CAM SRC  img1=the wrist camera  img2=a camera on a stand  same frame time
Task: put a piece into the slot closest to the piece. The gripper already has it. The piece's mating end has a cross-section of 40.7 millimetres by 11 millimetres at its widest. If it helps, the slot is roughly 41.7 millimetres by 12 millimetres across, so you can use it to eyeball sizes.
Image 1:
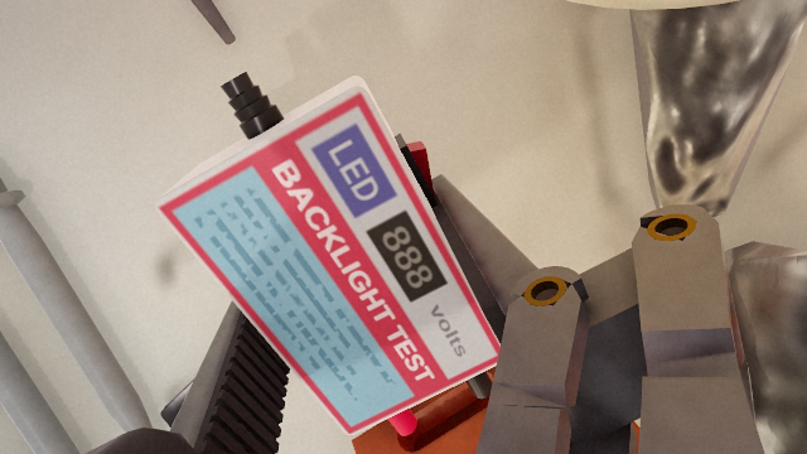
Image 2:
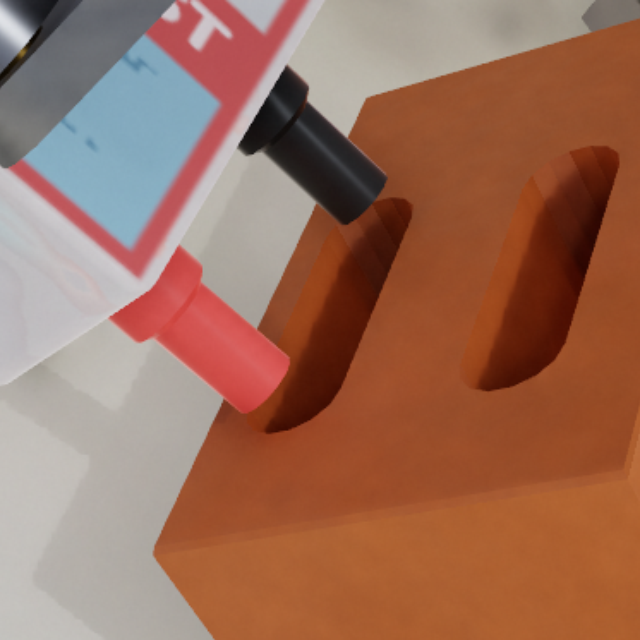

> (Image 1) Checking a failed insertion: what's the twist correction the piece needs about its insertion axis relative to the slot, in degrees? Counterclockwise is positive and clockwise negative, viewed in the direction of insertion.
9.1°

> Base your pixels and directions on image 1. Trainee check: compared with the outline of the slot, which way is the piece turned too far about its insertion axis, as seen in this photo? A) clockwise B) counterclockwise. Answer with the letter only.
A

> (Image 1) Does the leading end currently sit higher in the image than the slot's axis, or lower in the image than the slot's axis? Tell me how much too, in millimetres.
higher, 0.1 mm

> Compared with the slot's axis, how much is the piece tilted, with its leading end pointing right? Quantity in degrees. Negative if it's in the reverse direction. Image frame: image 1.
+8.9

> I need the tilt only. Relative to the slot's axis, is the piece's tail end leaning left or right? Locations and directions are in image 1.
left

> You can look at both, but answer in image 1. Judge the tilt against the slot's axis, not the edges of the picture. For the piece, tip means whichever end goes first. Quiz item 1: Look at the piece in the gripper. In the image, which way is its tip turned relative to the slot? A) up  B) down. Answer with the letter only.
B

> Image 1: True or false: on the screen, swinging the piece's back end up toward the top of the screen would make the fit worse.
True

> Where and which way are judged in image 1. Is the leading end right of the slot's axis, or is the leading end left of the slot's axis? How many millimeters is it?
left, 0.5 mm

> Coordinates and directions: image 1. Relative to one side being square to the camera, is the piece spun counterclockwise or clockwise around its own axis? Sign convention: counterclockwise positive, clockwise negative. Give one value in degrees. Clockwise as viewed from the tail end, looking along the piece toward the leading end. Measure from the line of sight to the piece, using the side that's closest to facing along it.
-15.2

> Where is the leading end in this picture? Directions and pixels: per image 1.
(445, 407)

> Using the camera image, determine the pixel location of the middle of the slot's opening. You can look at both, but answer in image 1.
(449, 411)

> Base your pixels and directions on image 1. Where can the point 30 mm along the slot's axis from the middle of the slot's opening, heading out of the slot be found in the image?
(423, 376)

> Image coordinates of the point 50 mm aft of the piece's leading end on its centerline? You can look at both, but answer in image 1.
(375, 304)

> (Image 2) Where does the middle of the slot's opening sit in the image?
(333, 308)

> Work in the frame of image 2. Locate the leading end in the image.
(316, 288)

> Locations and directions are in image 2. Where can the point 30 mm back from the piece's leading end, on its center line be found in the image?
(114, 110)

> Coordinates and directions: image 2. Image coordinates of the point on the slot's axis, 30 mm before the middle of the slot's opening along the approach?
(205, 93)

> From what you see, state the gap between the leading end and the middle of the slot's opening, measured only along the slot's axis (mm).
3.4 mm

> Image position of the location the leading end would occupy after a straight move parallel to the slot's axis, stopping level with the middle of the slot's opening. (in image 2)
(329, 311)

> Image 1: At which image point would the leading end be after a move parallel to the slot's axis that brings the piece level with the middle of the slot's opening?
(447, 410)
